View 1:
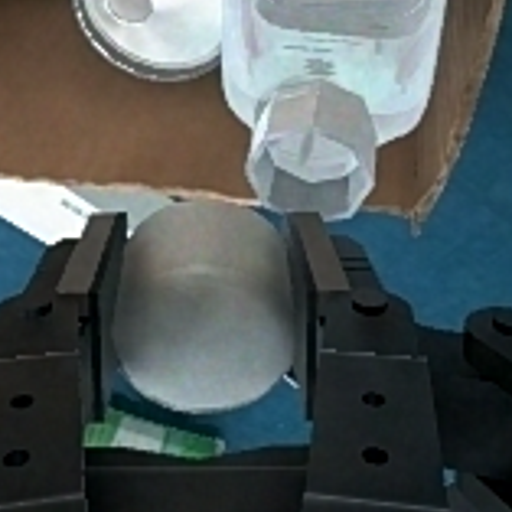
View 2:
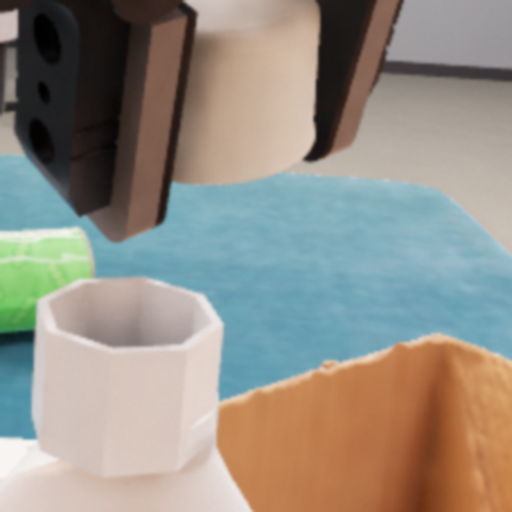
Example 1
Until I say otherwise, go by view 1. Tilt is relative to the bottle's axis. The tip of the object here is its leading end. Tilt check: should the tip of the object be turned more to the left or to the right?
right
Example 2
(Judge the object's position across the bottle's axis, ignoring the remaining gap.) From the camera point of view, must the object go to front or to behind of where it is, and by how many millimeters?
To front, 9.0 mm
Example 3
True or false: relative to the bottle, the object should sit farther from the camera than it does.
False
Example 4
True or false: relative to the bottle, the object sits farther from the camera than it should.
True
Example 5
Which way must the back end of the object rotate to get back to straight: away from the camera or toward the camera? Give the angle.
Away from the camera, 10.2°
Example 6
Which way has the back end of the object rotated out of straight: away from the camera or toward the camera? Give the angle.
Toward the camera, 10.2°
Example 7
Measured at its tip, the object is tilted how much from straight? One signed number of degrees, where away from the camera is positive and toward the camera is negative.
+10.2°
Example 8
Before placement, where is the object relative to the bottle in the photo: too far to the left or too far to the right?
It's too far to the left.
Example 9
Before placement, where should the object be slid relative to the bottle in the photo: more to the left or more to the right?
It should be slid more to the right.
